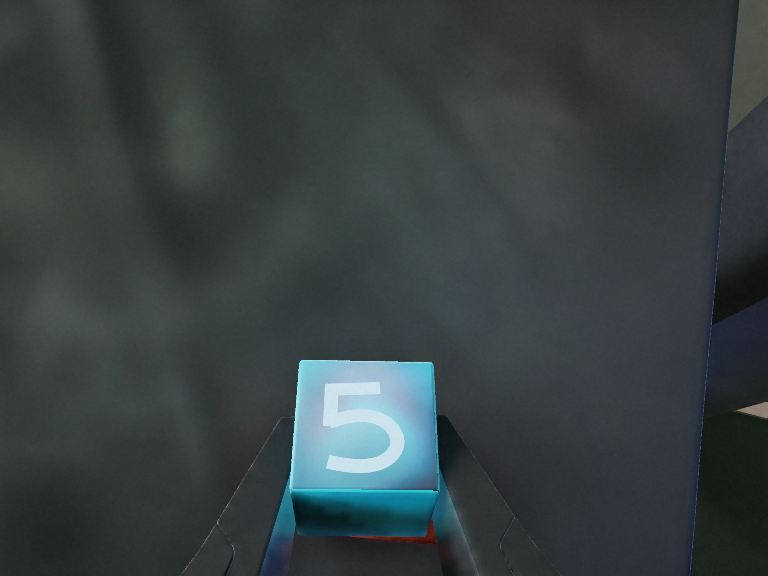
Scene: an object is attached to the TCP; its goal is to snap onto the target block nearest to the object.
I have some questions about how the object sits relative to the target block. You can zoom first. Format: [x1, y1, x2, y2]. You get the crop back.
[180, 276, 480, 576]
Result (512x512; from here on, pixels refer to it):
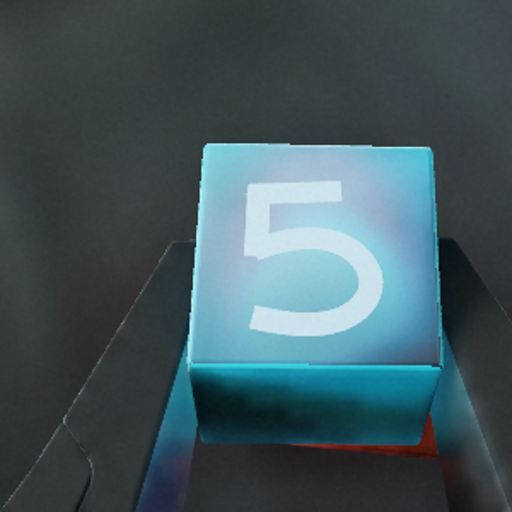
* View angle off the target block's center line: 6.7°
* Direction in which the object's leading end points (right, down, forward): [-0.05, 0.59, 0.81]
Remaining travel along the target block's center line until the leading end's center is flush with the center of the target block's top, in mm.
Can't tell exactly when looking along the axis: probably 2 to 22 mm. A side view would settle it.
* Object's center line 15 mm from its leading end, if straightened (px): (320, 331)
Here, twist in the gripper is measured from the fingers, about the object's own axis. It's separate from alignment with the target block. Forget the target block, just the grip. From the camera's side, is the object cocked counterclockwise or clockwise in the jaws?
clockwise
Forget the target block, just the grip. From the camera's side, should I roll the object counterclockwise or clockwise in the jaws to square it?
counterclockwise
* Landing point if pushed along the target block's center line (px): (308, 343)
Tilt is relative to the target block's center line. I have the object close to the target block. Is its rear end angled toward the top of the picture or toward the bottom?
Top
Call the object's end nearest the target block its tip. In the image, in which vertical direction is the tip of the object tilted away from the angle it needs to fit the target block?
Down
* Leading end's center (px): (312, 339)
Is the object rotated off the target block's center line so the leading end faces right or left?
Right
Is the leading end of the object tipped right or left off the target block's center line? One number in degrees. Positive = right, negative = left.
2.7
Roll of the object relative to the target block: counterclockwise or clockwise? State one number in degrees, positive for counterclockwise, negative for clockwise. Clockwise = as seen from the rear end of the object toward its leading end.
4.5
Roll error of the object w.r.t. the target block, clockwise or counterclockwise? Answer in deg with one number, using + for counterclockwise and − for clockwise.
4.5
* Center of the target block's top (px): (350, 344)
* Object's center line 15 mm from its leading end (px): (314, 297)
